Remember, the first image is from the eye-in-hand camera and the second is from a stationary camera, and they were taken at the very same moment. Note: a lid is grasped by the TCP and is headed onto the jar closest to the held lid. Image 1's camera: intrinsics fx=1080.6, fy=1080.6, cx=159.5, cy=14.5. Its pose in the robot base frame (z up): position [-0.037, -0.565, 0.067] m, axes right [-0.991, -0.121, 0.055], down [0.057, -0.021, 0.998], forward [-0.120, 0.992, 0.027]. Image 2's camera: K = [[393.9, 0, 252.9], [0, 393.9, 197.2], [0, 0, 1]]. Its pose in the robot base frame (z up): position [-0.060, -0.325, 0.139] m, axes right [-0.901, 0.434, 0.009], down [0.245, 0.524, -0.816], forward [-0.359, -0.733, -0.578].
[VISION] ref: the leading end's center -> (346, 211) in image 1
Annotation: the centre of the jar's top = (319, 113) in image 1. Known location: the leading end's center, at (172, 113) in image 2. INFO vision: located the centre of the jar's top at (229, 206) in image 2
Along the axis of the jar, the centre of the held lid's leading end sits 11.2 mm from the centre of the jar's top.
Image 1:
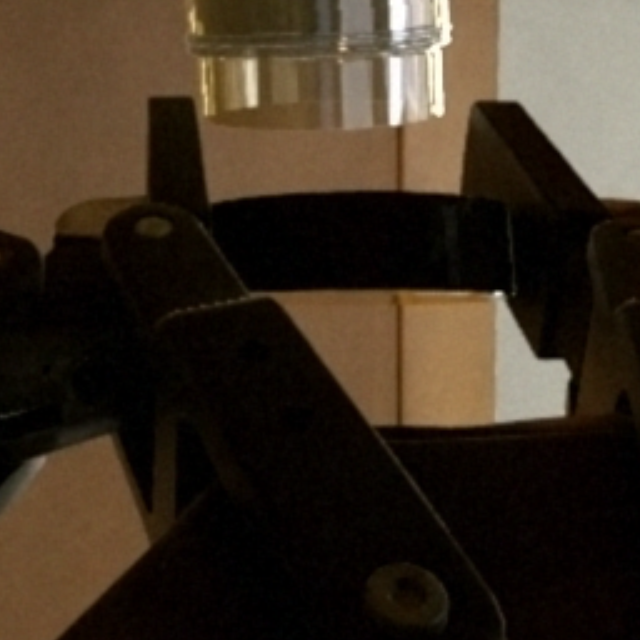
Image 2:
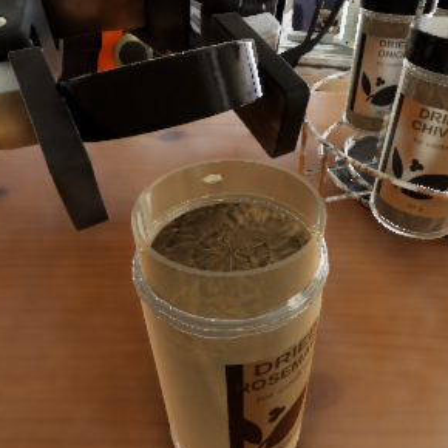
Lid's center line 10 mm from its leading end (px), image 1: (350, 282)
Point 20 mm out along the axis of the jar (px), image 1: (325, 231)
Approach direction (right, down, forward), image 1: [-0.05, -1.00, -0.03]
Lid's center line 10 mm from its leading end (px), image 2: (160, 70)
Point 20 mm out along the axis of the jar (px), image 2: (227, 117)
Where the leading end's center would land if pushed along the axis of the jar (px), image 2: (177, 155)
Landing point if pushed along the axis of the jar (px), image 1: (343, 135)

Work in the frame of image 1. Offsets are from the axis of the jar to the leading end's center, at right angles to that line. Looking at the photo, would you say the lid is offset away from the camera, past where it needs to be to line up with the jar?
No

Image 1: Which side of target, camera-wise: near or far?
Near.

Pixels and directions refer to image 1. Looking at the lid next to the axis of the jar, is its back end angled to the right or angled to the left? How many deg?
0 deg

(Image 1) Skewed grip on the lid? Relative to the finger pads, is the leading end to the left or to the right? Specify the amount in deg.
0 deg

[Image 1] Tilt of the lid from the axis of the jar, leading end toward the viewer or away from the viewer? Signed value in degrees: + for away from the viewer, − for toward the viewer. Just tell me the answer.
19

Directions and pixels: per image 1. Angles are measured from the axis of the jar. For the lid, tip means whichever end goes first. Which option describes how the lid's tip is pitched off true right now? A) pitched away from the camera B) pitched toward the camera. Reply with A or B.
A

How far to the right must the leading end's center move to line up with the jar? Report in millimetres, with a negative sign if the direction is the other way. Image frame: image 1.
-3.4

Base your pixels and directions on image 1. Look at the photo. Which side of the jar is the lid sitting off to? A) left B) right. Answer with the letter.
B

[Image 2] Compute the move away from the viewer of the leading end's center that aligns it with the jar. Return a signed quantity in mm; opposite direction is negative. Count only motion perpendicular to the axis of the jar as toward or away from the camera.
-23.5

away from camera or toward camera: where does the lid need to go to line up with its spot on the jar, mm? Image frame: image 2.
toward camera, 23.5 mm
